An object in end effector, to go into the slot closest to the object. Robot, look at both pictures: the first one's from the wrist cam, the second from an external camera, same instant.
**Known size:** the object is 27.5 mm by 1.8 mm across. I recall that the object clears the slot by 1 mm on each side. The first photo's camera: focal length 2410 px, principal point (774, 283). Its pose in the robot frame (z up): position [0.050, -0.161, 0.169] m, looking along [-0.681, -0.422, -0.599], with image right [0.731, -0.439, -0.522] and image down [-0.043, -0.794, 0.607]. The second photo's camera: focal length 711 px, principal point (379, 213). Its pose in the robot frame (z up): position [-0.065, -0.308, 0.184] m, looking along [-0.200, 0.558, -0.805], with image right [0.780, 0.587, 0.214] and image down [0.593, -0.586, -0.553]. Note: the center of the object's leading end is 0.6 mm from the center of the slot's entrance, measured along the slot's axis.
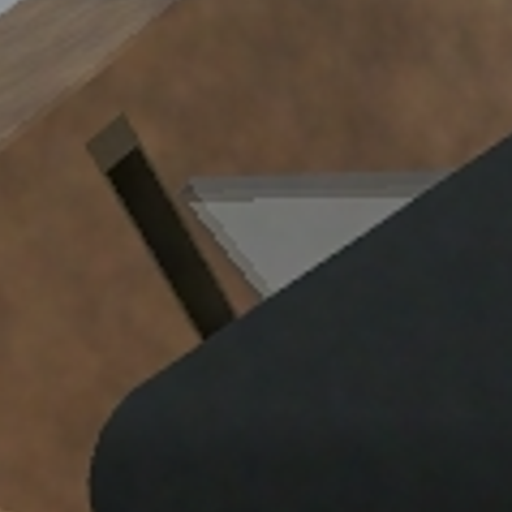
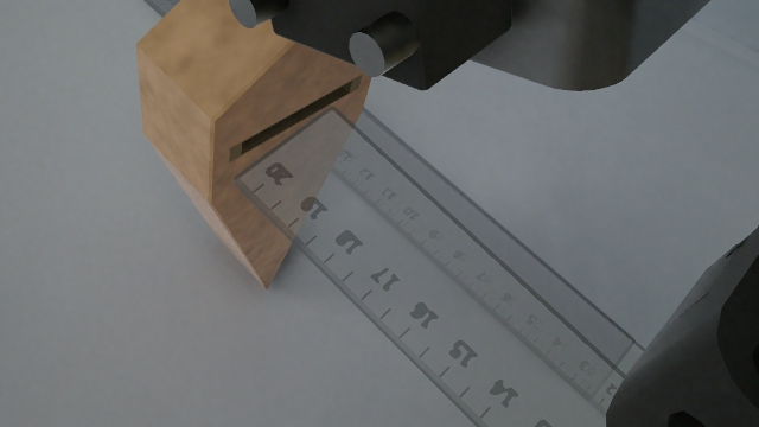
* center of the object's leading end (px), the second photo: (284, 142)
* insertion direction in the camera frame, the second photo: [-0.69, -0.67, 0.27]
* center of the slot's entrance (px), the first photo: (206, 305)
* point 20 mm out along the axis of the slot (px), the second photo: (367, 180)
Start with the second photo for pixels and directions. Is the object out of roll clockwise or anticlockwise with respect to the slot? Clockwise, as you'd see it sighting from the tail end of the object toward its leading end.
anticlockwise
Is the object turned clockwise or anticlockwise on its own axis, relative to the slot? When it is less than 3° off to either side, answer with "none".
anticlockwise
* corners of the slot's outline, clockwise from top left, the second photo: (242, 142), (352, 80), (349, 92), (241, 154)
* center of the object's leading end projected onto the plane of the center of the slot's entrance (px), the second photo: (282, 140)
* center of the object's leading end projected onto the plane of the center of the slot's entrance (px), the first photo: (267, 303)
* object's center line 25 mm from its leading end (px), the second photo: (370, 224)
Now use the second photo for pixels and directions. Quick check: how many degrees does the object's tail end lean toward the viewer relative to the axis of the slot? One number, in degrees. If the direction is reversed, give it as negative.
-4
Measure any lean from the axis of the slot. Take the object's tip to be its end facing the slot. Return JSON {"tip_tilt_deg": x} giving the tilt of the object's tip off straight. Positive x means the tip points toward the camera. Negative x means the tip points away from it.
{"tip_tilt_deg": 4}
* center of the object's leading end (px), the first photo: (271, 304)
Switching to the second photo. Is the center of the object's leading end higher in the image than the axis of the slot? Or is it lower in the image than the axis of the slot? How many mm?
6.0 mm lower
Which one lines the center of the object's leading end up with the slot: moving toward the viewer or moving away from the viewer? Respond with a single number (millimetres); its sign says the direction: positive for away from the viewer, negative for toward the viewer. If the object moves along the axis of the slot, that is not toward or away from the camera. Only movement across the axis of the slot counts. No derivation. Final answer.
-2.2
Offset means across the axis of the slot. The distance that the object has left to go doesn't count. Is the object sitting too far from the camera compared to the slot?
Yes
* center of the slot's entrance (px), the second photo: (299, 116)
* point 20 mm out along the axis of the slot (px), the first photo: (372, 324)
